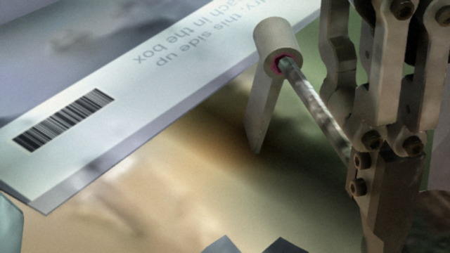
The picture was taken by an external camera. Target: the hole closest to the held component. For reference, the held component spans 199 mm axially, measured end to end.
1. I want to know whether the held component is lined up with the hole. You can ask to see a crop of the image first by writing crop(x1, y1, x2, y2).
crop(230, 10, 350, 130)
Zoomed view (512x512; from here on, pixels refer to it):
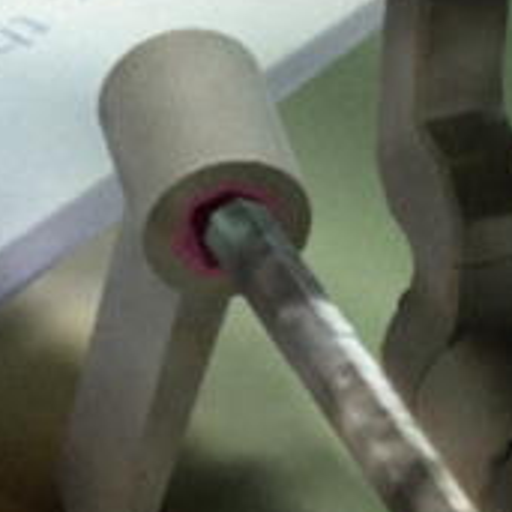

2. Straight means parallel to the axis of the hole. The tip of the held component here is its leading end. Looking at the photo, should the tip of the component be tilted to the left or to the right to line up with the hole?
To the right.

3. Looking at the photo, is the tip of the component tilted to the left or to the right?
To the left.

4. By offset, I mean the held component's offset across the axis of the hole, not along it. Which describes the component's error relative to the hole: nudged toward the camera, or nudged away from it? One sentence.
It's nudged toward the camera.

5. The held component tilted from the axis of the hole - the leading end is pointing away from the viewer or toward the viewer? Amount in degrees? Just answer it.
Toward, 3 deg
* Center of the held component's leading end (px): x=237, y=225
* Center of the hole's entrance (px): x=227, y=230
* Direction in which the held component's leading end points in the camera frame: [-0.32, -0.62, 0.72]
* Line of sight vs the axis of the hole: 39 deg
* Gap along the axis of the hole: 5 mm
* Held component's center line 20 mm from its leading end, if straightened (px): x=284, y=358
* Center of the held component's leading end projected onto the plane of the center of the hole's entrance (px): x=225, y=193
